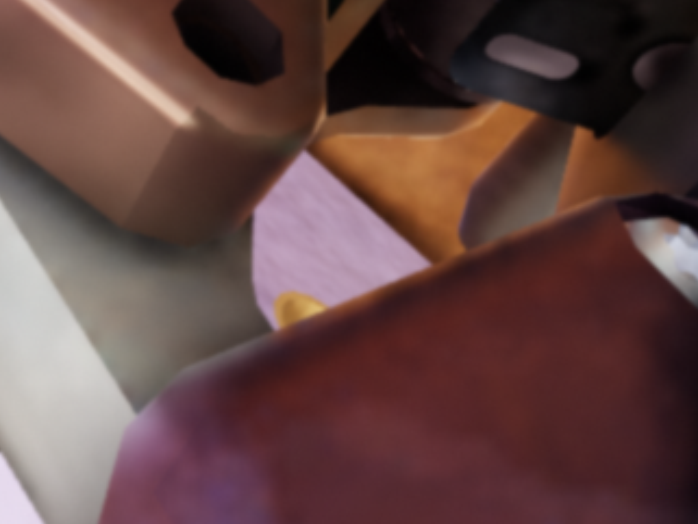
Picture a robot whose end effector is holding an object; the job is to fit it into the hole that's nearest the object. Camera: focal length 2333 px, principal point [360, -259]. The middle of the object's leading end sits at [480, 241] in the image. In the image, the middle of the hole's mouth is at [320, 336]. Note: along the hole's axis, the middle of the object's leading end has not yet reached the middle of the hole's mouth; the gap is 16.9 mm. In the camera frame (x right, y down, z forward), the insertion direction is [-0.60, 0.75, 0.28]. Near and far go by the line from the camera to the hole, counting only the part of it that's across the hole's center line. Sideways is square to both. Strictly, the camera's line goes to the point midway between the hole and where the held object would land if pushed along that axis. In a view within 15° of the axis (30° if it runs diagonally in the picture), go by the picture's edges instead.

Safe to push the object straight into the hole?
No. Tilt the object's tail end 15 degrees away from the camera, pivoting on its leading end. Shift the object 5.4 mm left and 4.6 mm toward the camera. Then push it straight in.

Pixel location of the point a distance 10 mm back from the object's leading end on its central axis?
[537, 179]

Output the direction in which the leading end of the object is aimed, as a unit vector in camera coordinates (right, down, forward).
[-0.51, 0.69, 0.52]

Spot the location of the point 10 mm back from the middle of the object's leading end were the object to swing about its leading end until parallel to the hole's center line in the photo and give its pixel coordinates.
[545, 169]

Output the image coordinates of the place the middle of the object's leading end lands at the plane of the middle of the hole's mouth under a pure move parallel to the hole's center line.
[376, 357]
